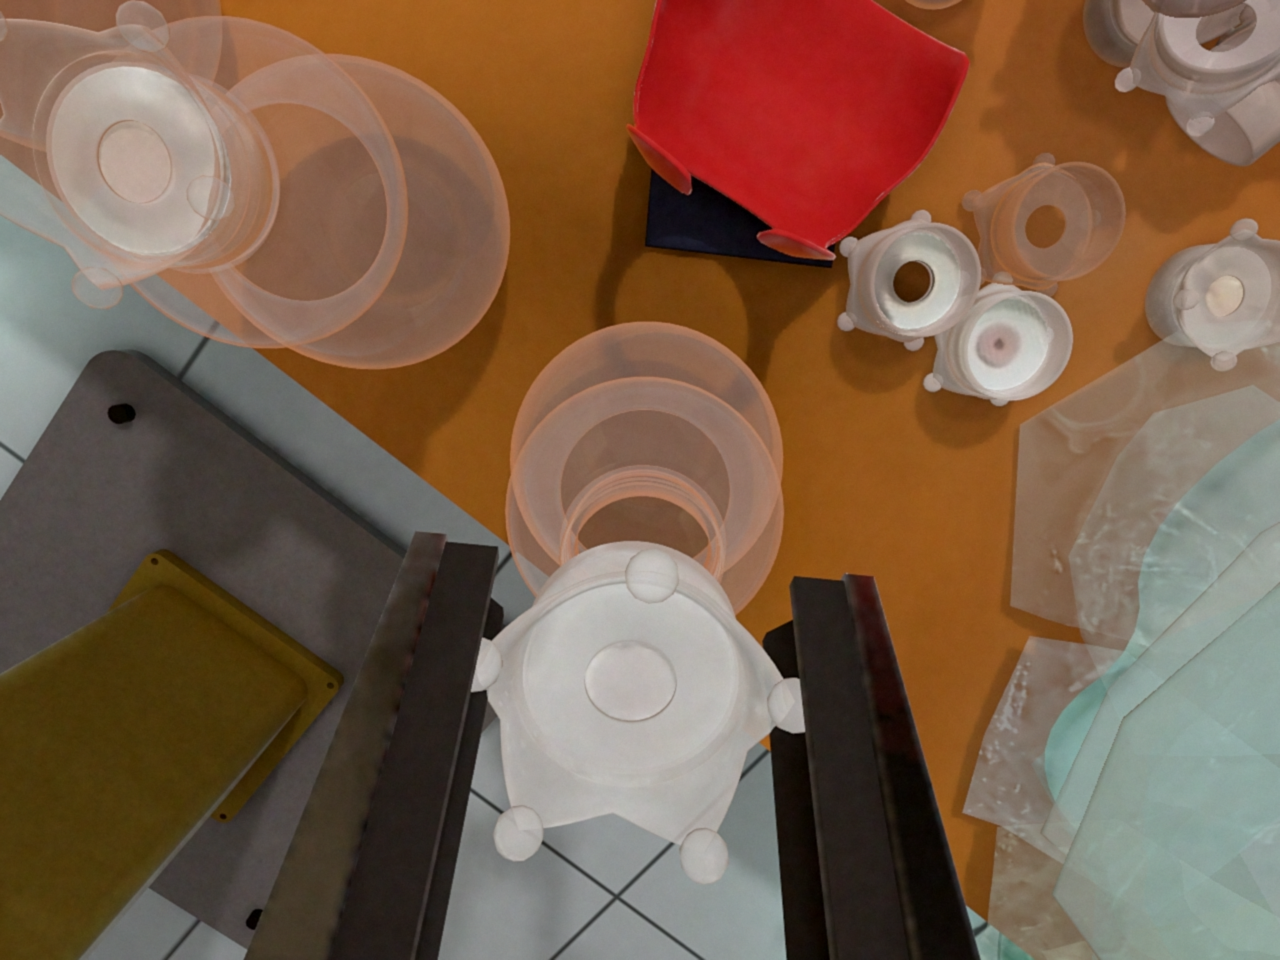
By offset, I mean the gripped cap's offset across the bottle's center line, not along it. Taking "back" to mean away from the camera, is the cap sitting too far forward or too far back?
too far back
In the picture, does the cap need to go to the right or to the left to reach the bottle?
It needs to go to the right.
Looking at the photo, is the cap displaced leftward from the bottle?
Yes
